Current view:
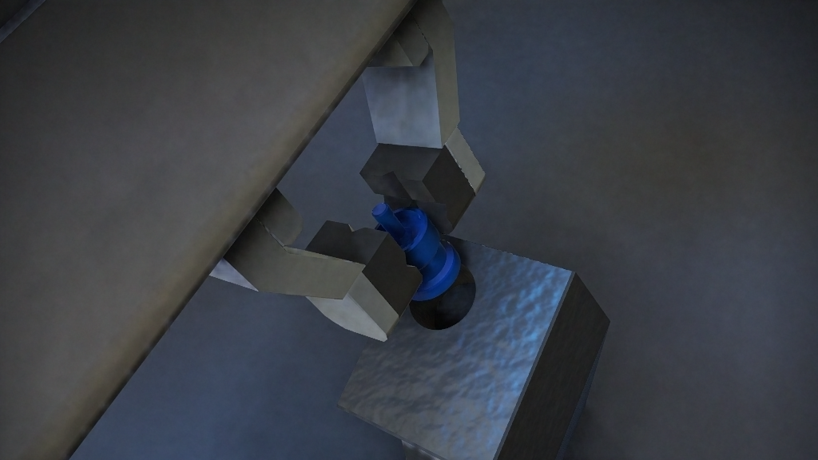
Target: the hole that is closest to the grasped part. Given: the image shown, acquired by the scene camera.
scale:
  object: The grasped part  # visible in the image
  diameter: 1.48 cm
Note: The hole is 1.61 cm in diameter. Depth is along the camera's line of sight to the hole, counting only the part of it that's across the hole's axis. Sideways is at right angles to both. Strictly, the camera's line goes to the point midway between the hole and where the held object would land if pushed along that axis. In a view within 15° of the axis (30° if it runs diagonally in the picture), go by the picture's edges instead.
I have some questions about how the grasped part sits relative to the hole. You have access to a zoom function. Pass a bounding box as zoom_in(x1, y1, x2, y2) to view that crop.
zoom_in(340, 200, 530, 390)
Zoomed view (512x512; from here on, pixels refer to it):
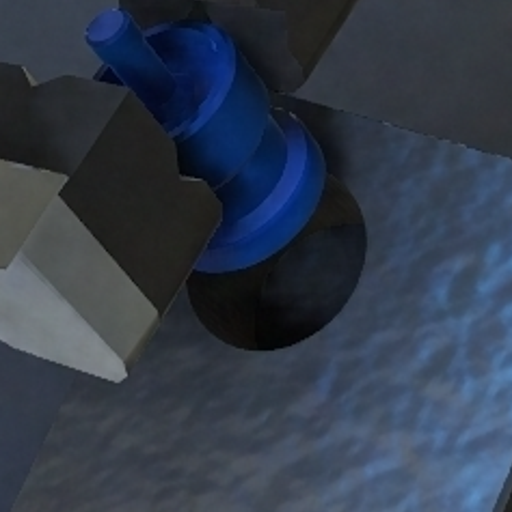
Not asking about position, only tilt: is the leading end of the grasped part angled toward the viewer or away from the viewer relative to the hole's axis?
toward
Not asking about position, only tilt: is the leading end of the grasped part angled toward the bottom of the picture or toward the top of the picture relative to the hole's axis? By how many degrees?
down, 8°
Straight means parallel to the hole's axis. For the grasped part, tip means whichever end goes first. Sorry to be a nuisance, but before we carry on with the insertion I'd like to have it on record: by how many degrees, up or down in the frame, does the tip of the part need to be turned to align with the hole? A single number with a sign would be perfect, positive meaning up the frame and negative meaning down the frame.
+8°
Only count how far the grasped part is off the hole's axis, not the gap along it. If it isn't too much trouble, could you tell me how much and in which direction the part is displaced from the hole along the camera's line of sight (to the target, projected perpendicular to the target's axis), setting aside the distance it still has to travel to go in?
3.5 mm away from the camera
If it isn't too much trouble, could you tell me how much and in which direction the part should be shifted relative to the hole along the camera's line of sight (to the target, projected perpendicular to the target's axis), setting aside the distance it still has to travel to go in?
3.5 mm toward the camera
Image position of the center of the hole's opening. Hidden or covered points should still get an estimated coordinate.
(274, 255)
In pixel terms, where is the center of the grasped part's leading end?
(245, 199)
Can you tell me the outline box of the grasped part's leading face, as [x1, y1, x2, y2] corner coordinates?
[165, 127, 328, 276]
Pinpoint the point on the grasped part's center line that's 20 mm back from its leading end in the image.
(124, 45)
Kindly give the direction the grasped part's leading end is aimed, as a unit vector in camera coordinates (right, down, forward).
[0.47, 0.61, 0.63]
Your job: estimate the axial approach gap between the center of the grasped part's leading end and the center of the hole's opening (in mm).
3.3 mm
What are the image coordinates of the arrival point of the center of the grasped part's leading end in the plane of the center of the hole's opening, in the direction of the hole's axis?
(262, 214)
